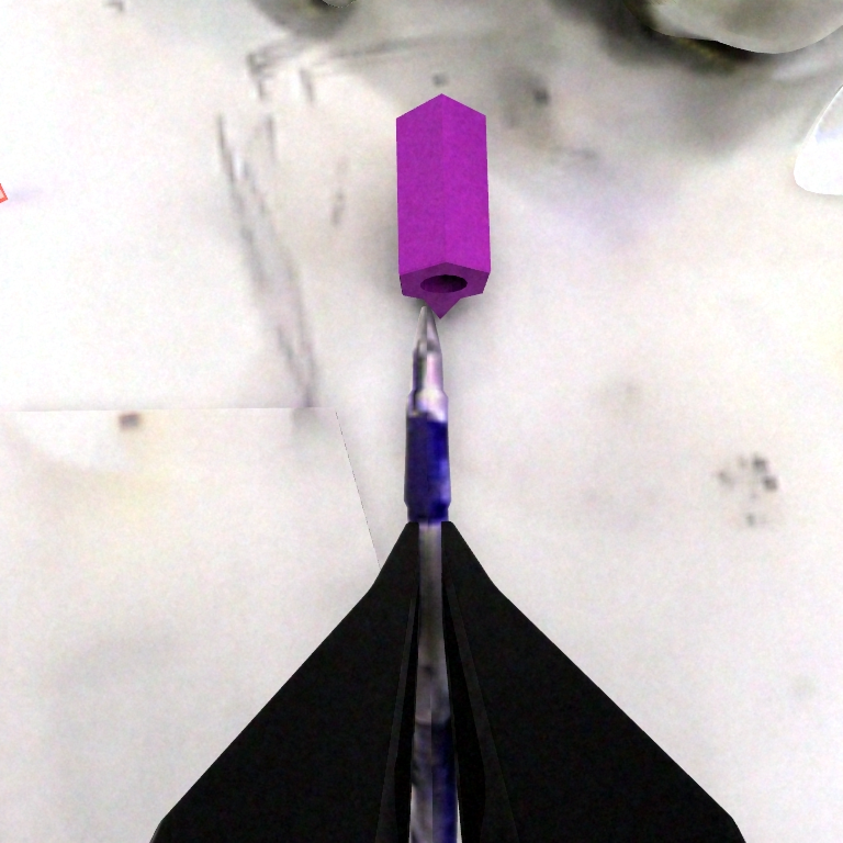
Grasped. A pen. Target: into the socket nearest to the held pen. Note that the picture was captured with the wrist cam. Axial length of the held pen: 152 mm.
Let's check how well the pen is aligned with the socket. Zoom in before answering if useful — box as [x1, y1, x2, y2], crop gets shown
[340, 260, 540, 460]
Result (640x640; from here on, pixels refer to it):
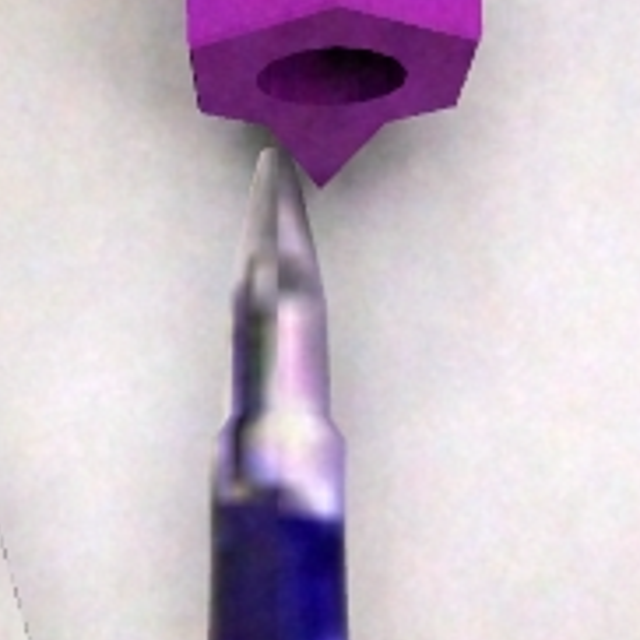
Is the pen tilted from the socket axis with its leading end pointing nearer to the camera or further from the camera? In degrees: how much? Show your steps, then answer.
If it were straight, the pen would be seen about 70° from end-on
It's seen about 69° from end-on
Its rear end leans 70 - 69 = 1° nearer to the camera, so its leading end points further from the camera
Answer: Further, 1 degree
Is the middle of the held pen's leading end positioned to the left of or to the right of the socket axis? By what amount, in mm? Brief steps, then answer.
Leading end at (275, 152), socket at (331, 79)
Gap along the axis ≈ 5.8 mm
Pushed straight in, it lands at (274, 89)
Its miss has a component of 57.0 px to the left
Scale that way ≈ 11.18 px/mm
Offset = 57.0 / 11.18 = 5.1 mm
Answer: Left, 5.1 mm
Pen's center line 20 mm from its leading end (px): (278, 371)
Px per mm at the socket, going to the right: 11.3
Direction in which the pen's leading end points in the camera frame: [-0.01, -1.00, 0.08]
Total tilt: 1 degree
